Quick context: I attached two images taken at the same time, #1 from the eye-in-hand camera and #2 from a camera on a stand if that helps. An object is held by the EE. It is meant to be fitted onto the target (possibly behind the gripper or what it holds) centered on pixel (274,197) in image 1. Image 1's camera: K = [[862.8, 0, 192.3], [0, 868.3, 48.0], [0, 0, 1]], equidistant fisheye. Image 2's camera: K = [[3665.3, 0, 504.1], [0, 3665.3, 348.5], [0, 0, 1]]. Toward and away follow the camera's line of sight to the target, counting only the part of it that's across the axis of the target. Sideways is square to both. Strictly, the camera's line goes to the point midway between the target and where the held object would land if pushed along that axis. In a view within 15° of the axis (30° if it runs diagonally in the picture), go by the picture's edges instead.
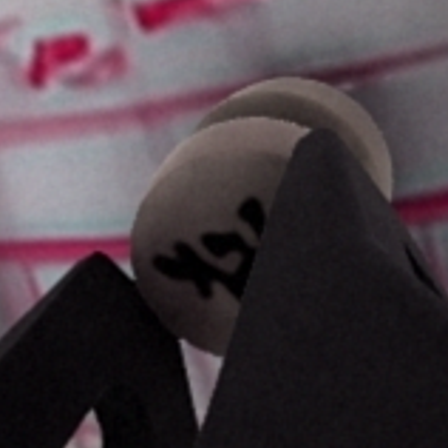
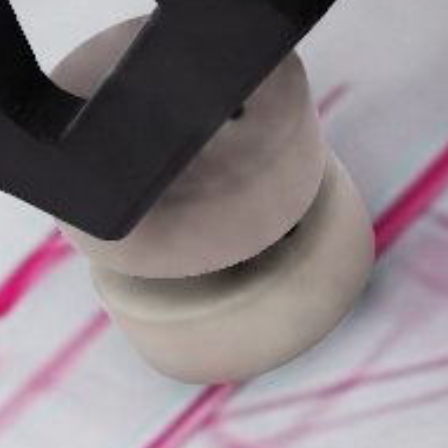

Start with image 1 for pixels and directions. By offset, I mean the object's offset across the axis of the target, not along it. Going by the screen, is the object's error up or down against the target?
The error is down on the screen.

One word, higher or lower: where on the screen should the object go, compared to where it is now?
higher

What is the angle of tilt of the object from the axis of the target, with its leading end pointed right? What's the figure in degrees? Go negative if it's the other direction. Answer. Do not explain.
-11

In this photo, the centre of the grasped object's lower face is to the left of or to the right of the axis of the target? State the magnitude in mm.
left, 0.2 mm

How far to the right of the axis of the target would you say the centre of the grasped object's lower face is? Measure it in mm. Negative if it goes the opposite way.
-0.2

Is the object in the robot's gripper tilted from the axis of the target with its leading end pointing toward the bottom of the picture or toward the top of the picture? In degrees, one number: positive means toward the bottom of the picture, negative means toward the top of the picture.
-7
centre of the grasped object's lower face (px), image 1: (259, 221)
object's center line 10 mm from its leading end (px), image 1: (249, 264)
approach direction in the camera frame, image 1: [0.36, -0.14, 0.92]
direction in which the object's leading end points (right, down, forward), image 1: [0.18, -0.27, 0.95]
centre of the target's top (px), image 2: (209, 213)
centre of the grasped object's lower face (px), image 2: (188, 180)
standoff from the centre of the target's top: 5.6 mm
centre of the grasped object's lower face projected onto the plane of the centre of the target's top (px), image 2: (212, 220)
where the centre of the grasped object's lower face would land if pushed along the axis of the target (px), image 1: (272, 206)

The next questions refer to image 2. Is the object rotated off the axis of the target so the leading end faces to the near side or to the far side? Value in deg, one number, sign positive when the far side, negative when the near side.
+6

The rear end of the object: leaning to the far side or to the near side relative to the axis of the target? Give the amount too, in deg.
near side, 6°
